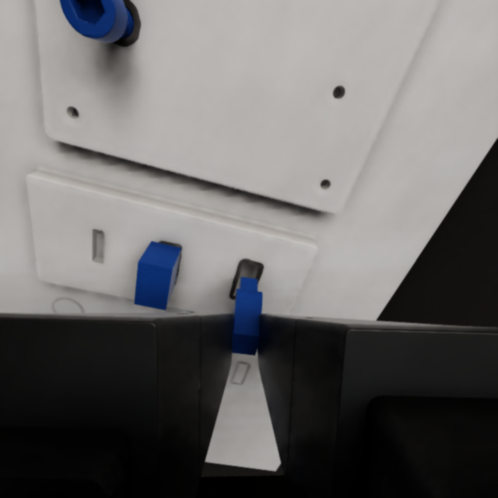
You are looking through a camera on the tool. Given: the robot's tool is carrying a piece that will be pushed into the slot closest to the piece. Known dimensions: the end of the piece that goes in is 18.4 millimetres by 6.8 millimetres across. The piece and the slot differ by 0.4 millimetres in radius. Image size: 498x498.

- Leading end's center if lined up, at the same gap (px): [246, 294]
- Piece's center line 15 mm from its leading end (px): [245, 320]
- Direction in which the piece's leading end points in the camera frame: [0.00, -0.51, 0.86]
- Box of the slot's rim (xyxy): [232, 262, 260, 299]
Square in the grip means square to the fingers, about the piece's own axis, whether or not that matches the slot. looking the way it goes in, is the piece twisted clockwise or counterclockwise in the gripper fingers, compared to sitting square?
clockwise
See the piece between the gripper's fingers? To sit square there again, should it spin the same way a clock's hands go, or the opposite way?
It should spin the opposite way to a clock's hands, by 8°.
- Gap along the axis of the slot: 0.009 m
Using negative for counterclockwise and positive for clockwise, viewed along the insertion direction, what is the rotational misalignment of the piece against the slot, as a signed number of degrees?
-6°
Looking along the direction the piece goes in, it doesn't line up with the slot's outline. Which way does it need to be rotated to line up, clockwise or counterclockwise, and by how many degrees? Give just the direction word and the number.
clockwise 6
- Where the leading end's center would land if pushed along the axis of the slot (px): [245, 282]
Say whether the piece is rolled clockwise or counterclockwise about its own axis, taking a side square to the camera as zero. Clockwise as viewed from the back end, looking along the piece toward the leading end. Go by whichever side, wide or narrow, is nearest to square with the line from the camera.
Clockwise
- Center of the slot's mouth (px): [246, 281]
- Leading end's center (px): [245, 295]
